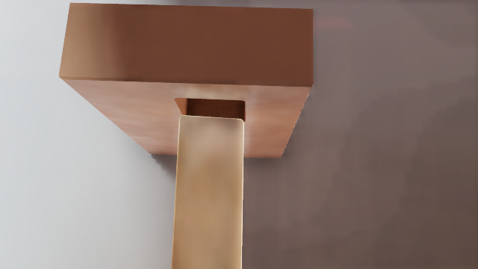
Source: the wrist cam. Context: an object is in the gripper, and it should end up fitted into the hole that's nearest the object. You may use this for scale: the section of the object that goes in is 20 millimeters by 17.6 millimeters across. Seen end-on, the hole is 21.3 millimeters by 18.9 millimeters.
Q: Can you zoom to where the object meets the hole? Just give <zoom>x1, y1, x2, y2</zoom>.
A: <zoom>60, 39, 290, 269</zoom>
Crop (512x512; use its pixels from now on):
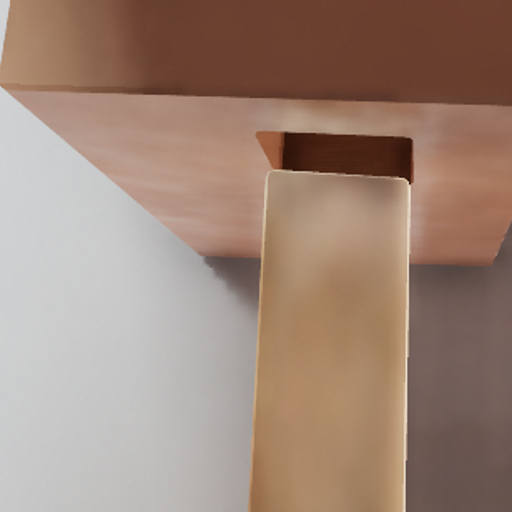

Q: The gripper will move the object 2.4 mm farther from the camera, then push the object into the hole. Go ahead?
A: Not yet. That move goes the wrong way. Tilt the object's back end 2° closer to the camera, pivoting on its leading end. Roll it 7° counterclockwise, as seen from its back end. Shift the object 2.4 mm closer to the camera. Then push it straight in.

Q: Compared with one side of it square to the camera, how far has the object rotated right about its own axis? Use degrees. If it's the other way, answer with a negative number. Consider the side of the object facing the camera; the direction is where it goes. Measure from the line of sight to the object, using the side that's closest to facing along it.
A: 2

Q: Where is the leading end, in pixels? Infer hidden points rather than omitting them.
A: x=336, y=189

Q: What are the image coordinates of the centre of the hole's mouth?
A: x=340, y=160

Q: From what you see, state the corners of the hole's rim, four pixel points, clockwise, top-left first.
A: x=252, y=130, x=413, y=135, x=413, y=184, x=279, y=180

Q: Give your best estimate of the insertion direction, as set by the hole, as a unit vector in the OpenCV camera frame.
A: [0.04, -0.97, 0.24]

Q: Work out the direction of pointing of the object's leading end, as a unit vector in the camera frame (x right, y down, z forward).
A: [0.03, -0.98, 0.20]

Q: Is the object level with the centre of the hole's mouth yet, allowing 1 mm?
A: no

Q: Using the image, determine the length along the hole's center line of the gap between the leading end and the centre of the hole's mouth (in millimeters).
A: 3.3

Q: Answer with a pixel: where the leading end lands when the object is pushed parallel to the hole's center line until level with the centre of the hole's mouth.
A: x=337, y=165

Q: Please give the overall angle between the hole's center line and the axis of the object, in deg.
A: 2
